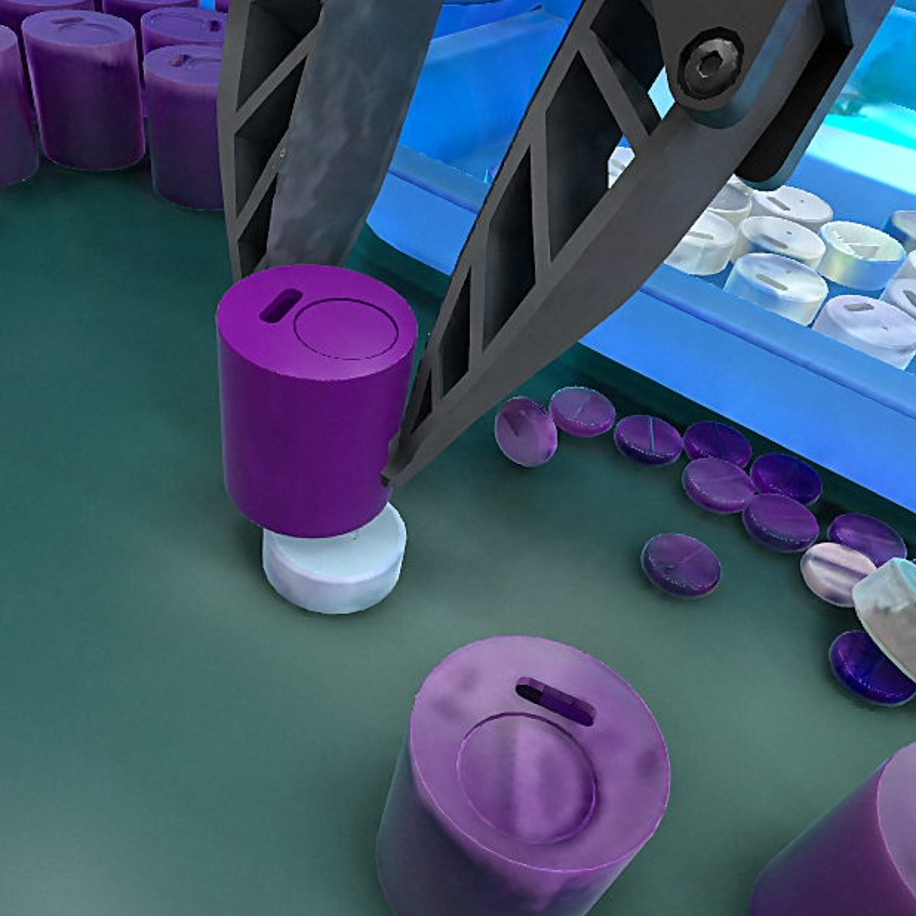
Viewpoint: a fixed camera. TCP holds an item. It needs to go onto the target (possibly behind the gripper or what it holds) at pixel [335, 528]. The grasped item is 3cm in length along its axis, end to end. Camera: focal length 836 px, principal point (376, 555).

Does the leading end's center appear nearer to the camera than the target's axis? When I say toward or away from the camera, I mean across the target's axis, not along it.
no

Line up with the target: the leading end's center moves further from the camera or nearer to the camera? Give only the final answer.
nearer

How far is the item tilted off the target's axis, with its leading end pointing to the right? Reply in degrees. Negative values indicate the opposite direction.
+1

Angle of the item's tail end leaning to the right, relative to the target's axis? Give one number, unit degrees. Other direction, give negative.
-1
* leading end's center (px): (309, 477)
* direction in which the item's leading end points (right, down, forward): [-0.10, 0.65, 0.75]
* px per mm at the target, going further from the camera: 4.5
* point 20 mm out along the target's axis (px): (347, 430)
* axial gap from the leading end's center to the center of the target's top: 3 mm
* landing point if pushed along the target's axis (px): (308, 491)
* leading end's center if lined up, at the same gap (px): (337, 514)
